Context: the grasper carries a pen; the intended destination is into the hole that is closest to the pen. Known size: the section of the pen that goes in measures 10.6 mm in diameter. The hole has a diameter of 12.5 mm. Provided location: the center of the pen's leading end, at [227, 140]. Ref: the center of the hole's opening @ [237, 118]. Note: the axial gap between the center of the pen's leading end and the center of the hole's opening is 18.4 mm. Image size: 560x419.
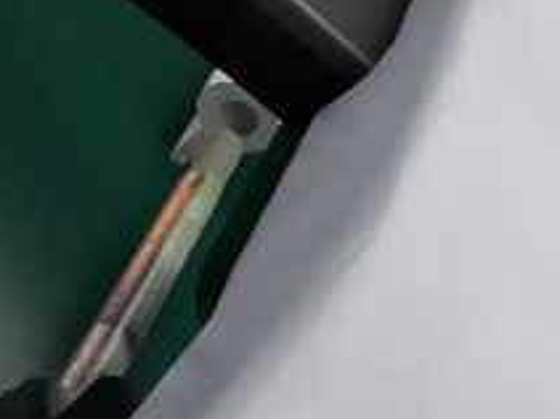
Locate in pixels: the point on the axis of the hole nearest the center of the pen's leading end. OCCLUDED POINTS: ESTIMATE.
[215, 157]
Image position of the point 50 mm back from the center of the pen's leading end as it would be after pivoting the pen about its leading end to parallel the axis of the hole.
[150, 278]
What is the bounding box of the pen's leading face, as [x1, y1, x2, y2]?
[209, 126, 244, 154]
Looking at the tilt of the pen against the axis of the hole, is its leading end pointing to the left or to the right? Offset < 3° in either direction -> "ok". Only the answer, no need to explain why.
ok
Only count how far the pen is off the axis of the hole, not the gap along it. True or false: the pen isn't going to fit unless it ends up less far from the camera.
False
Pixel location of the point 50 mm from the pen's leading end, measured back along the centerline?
[143, 285]
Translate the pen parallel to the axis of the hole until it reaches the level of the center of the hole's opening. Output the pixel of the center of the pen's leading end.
[248, 102]
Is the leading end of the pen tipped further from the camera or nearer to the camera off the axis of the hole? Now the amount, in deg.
Nearer, 5°
